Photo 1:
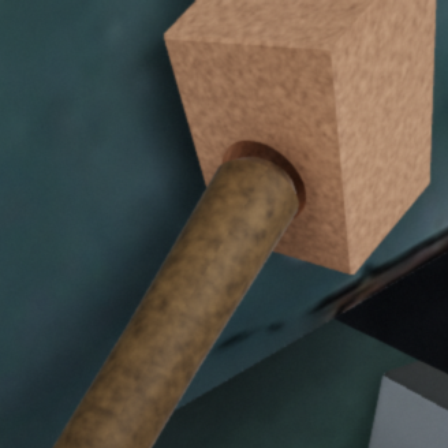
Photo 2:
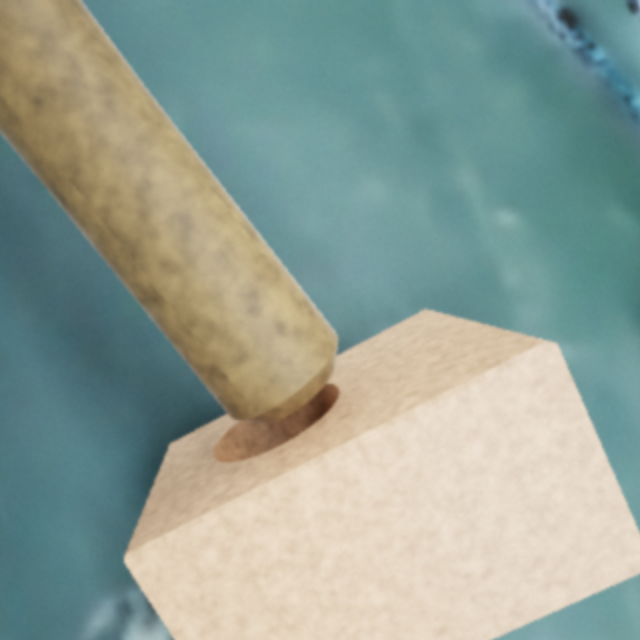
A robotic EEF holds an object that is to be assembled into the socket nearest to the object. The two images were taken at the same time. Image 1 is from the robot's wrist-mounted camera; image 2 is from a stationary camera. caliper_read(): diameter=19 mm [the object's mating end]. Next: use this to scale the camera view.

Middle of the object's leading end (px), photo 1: (262, 180)
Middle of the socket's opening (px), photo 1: (262, 182)
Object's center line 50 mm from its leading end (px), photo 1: (144, 379)
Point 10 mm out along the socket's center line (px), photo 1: (235, 213)
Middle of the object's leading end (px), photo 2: (294, 389)
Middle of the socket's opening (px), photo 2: (274, 420)
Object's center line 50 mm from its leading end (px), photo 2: (48, 82)
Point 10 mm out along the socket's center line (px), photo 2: (243, 364)
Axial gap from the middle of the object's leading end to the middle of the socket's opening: 4.0 mm
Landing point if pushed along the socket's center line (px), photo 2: (307, 412)
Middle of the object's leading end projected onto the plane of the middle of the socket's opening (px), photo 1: (274, 167)
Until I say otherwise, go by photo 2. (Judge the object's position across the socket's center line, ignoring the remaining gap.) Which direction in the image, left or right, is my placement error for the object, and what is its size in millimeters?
Right, 4.8 mm
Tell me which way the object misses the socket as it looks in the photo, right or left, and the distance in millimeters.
Right, 4.8 millimeters
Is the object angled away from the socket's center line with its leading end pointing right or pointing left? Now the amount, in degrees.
Right, 10°
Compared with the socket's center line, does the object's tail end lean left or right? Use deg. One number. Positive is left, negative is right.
+10
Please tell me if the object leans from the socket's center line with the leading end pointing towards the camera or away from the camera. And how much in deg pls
Away, 5°
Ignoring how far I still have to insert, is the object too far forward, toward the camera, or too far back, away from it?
It's too far forward.
